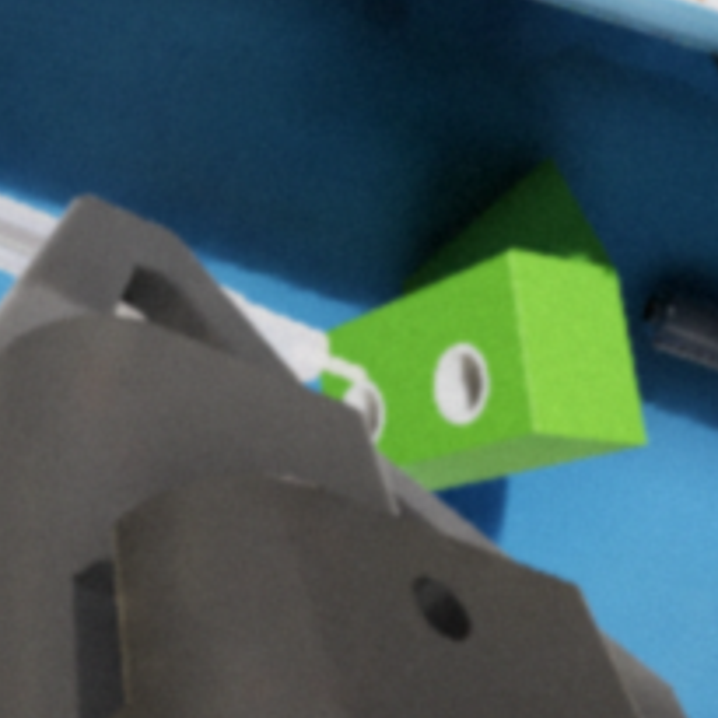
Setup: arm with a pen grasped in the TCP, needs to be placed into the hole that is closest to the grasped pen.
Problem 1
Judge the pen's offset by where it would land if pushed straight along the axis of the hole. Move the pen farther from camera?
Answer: Yes
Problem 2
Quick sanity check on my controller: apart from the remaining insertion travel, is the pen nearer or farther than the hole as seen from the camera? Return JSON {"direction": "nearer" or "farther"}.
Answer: {"direction": "nearer"}
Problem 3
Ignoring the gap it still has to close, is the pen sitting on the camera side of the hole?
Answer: Yes
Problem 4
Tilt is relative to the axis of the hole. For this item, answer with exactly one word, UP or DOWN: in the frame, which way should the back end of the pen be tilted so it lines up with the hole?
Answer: DOWN
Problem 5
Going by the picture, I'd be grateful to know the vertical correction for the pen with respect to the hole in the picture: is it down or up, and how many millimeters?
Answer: Up, 1 mm
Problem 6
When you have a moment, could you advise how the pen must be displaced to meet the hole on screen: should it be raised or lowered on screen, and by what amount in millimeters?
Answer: Raised, 1 mm
